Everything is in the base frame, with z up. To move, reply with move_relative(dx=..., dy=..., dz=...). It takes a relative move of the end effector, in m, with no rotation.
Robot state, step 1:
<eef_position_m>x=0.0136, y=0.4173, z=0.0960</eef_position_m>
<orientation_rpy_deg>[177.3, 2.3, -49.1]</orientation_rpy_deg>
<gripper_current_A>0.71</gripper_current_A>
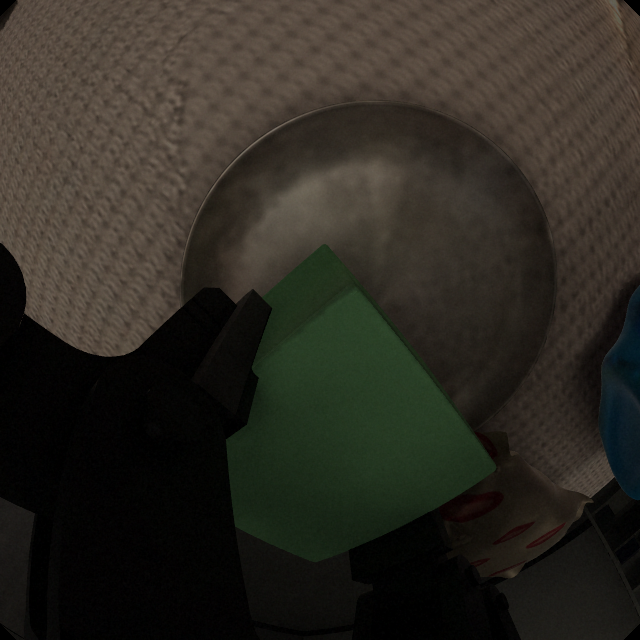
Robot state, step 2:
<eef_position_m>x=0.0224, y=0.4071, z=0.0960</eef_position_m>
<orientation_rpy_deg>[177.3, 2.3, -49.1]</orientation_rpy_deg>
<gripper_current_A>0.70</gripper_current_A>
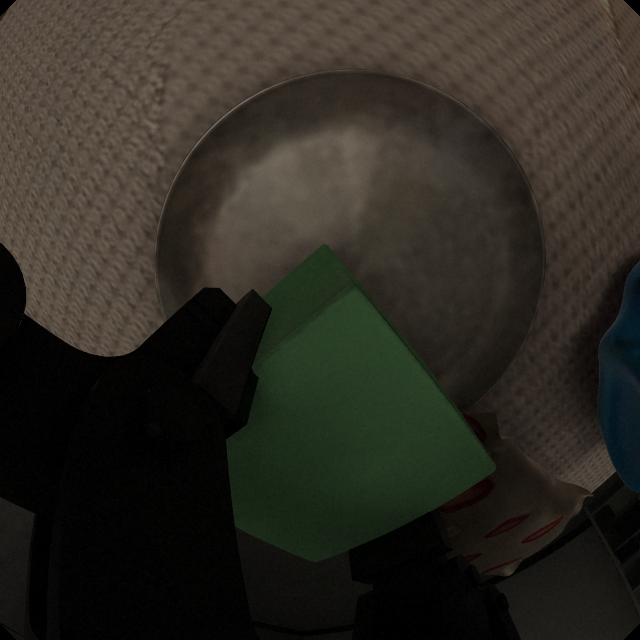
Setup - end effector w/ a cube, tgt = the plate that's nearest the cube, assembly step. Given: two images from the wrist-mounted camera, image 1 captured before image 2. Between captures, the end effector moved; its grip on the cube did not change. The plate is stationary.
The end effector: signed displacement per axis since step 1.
x=0.0088, y=-0.0102, z=0.0000
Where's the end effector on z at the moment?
0.0960
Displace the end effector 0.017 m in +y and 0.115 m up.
move_relative(dx=0.0000, dy=0.0170, dz=0.1150)
